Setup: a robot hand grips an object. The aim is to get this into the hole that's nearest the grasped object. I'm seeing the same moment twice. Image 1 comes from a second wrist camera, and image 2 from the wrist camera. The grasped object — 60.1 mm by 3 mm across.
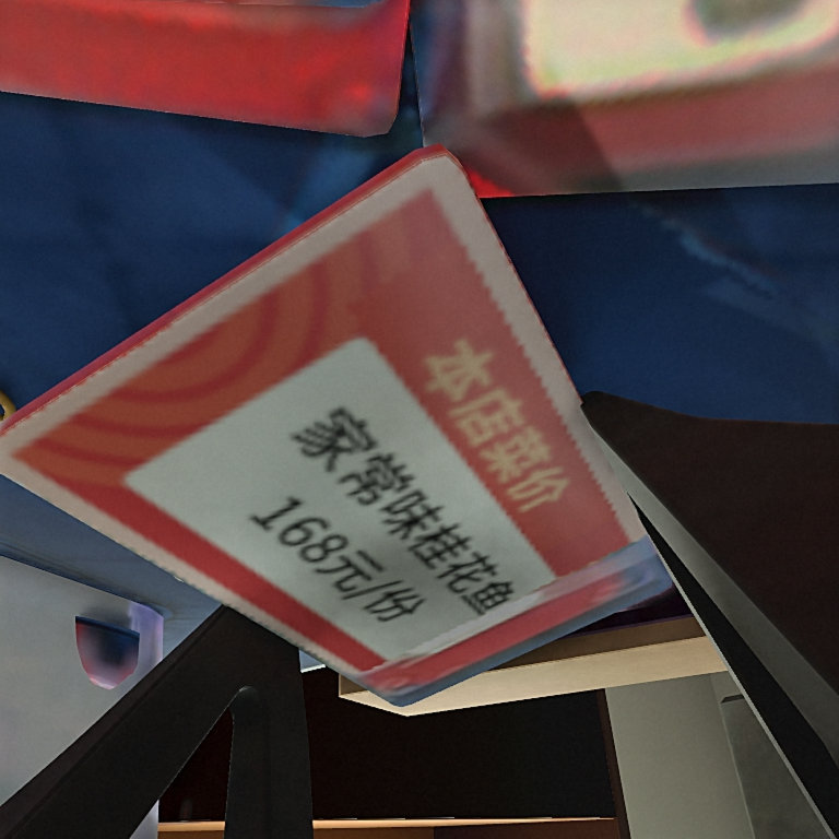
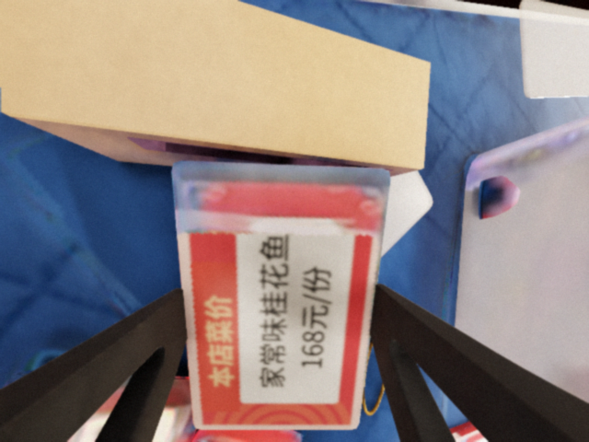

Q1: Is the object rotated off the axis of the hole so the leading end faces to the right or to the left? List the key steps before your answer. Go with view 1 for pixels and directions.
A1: Leading end at [529, 644]
50 mm back along its center line: [401, 518]
If it were straight, that would be at [417, 564]
The difference has a component of 18.0 px to the left
At about 6.51 px/mm, that's 18.0 / 6.51 = 2.8 mm
Its rear end leans asin(2.8 / 50) = 3° that way, so its leading end points to the right
Final answer: right
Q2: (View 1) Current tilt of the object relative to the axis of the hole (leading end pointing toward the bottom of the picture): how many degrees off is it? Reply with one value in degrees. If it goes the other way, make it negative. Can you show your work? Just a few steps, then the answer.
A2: Leading end at [529, 644]
50 mm back along its center line: [401, 518]
If it were straight, that would be at [417, 564]
The difference has a component of 50.8 px toward the top of the picture
At about 6.77 px/mm, that's 50.8 / 6.77 = 7.5 mm
Its rear end leans asin(7.5 / 50) = 9° that way, so its leading end points toward the bottom of the picture
Final answer: 9
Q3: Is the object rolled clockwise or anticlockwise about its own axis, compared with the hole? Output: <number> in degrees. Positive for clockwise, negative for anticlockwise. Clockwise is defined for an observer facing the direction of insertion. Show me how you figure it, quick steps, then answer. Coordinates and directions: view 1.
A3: Across its leading end, its midline runs from [402, 701] to [669, 580]
Matched to the hole, that would run from [399, 668] to [683, 614]
So it's rolled about 14° anticlockwise
Final answer: -14
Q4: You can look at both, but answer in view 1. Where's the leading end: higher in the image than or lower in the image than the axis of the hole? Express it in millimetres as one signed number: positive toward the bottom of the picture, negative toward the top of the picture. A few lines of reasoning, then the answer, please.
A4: Leading end at [529, 644], hole at [526, 621]
Gap along the axis ≈ 2.5 mm
Pushed straight in, it lands at [533, 646]
Its miss has a component of 26.1 px toward the bottom of the picture
Scale that way ≈ 5.13 px/mm
Offset = 26.1 / 5.13 = 5.1 mm
Final answer: 5.1
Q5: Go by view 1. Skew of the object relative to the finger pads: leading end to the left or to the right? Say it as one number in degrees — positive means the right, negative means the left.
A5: 0
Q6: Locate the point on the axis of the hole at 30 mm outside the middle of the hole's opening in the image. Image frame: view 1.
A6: [471, 577]
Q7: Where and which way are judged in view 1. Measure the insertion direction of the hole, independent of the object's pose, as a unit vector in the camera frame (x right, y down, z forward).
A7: [0.44, 0.48, 0.76]
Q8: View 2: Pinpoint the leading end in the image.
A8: [283, 164]
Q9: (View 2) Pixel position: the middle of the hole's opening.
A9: [281, 160]
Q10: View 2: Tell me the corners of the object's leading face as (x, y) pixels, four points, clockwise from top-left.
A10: [172, 159], [390, 168], [384, 169], [179, 161]
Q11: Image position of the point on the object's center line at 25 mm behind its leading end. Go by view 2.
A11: [281, 250]
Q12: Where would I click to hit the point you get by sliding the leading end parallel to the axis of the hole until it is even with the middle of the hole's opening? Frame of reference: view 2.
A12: [283, 155]
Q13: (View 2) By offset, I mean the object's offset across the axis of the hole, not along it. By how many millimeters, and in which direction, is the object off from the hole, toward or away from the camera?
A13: 5.1 mm toward the camera
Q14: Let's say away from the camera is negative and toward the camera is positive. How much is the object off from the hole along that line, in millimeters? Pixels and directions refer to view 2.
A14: +5.1 mm
